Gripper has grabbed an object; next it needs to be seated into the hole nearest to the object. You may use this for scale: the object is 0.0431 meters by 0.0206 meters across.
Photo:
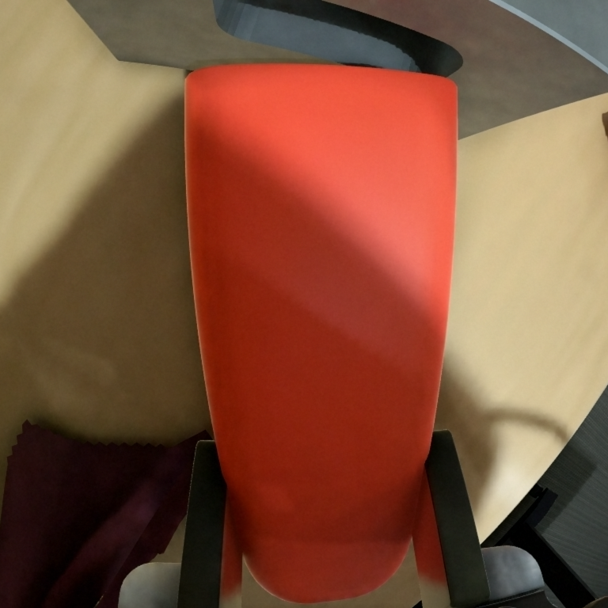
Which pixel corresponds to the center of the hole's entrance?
[335, 36]
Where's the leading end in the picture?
[322, 82]
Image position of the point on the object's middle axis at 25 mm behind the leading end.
[322, 230]
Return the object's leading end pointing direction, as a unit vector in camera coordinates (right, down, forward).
[0.00, -0.96, -0.28]
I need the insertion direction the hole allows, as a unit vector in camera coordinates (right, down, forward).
[0.23, -0.96, -0.15]
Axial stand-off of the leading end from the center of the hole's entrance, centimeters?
1.11 cm
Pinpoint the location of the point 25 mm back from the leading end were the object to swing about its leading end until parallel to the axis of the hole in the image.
[285, 226]
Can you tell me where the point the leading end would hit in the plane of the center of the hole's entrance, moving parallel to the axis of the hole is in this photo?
[337, 28]
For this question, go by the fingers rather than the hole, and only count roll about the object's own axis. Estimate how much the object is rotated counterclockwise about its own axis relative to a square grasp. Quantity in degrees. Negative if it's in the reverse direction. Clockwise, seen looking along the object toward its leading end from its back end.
-6
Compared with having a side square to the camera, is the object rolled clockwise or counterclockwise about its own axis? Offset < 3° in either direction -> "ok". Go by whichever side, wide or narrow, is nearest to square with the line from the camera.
Clockwise
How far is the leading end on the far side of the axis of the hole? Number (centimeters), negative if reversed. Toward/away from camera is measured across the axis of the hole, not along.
-0.34
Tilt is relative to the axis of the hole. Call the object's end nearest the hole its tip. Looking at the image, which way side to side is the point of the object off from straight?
Left
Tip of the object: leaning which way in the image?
Left
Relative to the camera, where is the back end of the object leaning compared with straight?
Away from the camera
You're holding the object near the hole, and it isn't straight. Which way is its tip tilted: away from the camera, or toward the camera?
toward
